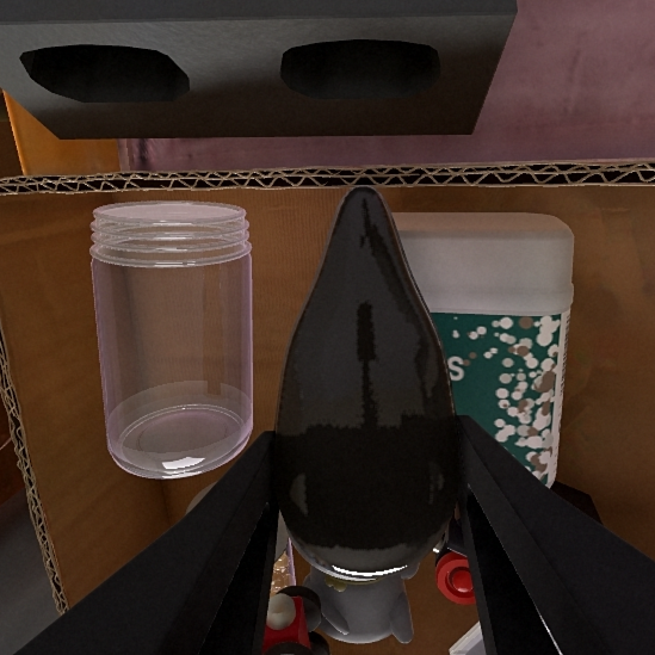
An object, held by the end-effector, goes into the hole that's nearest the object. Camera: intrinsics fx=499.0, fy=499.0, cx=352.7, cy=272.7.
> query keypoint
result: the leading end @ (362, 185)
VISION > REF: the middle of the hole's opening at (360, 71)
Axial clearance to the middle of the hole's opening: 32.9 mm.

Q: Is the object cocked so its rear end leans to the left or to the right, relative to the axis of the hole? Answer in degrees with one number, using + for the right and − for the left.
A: 1
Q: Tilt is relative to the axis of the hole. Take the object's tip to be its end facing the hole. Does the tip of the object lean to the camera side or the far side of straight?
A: It leans to the camera side, by 12°.
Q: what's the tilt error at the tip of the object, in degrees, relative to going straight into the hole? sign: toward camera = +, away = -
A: +12°
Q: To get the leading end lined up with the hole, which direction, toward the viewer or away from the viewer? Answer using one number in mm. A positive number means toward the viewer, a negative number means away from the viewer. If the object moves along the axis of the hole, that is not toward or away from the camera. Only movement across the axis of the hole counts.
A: -2.3
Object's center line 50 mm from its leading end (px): (365, 404)
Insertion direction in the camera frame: [0.01, -0.96, 0.27]
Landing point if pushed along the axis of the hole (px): (363, 65)
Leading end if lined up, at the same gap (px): (359, 189)
